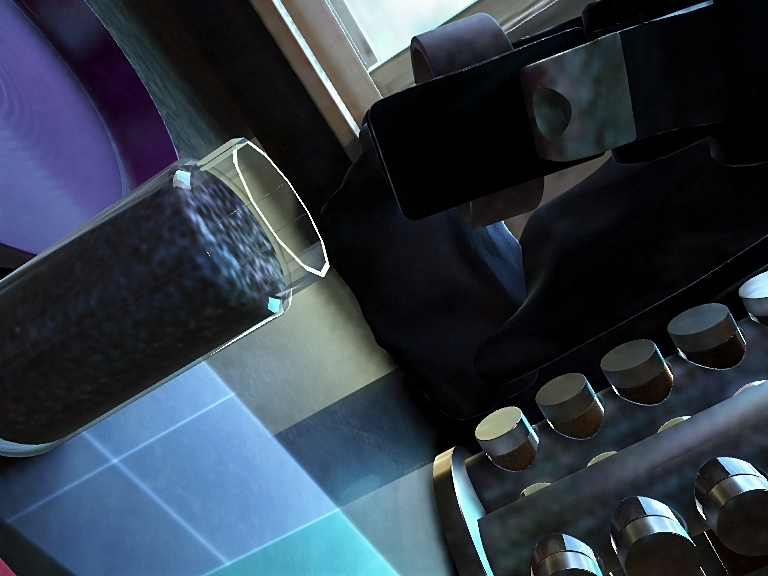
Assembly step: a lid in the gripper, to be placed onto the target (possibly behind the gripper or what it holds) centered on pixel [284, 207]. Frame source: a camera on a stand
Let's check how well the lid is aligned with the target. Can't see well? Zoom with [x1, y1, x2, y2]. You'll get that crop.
[130, 0, 570, 440]
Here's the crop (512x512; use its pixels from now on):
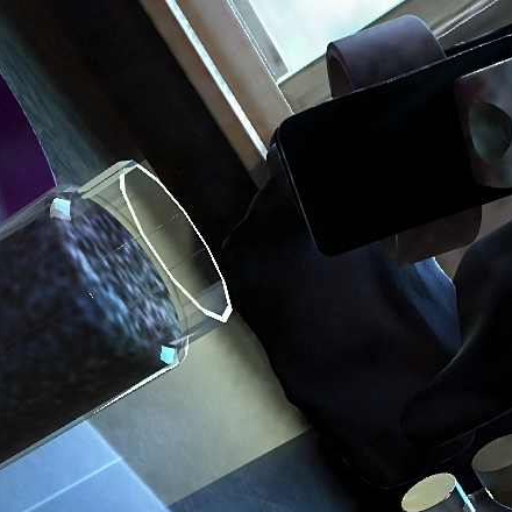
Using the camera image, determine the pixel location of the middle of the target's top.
(179, 241)
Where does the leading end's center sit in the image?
(361, 161)
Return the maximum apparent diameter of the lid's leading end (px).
236 px
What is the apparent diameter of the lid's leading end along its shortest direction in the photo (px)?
31 px
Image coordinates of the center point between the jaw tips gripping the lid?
(284, 189)
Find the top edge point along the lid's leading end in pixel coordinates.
(326, 45)
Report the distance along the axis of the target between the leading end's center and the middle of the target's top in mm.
38.3 mm
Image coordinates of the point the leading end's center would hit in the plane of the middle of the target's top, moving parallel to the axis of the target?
(194, 264)
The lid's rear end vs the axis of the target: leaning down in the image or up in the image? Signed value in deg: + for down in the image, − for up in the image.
13
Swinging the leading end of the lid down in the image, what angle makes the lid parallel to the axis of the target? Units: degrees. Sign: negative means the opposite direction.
13
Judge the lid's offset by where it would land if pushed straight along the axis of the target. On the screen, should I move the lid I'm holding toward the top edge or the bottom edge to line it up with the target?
top
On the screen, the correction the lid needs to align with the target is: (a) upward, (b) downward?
(a) upward
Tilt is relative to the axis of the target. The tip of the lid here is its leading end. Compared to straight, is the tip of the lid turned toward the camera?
Yes
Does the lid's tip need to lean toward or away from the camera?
It needs to lean away from the camera.
